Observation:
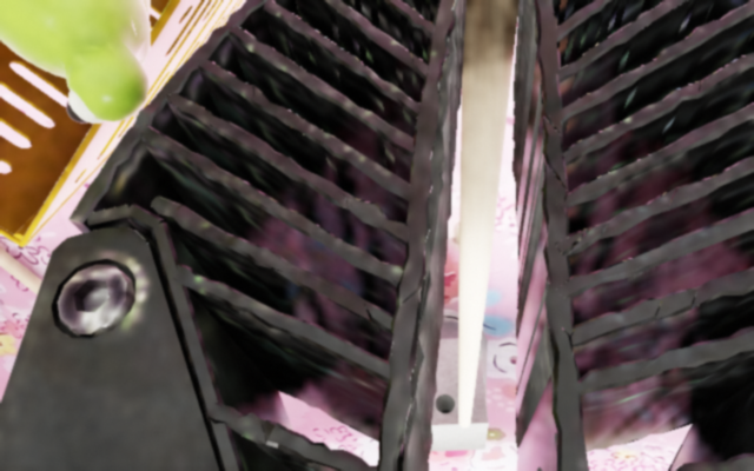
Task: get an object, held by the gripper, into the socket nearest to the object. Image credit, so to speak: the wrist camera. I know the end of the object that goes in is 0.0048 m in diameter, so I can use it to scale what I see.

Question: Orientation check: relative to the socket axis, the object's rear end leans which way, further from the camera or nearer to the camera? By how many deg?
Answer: 0°
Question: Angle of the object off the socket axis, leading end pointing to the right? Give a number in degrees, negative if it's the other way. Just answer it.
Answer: -1
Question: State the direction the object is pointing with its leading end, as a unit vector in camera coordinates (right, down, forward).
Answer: [0.10, 0.52, 0.85]
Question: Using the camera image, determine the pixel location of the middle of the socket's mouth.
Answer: (445, 403)
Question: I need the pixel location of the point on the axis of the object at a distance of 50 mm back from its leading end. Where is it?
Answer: (467, 378)
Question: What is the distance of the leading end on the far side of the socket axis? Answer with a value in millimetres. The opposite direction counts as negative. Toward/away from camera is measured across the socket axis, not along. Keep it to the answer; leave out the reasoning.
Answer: -7.9
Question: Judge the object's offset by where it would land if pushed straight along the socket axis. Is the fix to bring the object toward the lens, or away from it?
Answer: Away from the lens, 7.9 mm.
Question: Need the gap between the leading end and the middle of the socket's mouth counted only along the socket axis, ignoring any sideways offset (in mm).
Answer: 3.2 mm
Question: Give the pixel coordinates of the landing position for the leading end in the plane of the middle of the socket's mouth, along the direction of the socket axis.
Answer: (464, 424)
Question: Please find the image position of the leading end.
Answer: (464, 422)
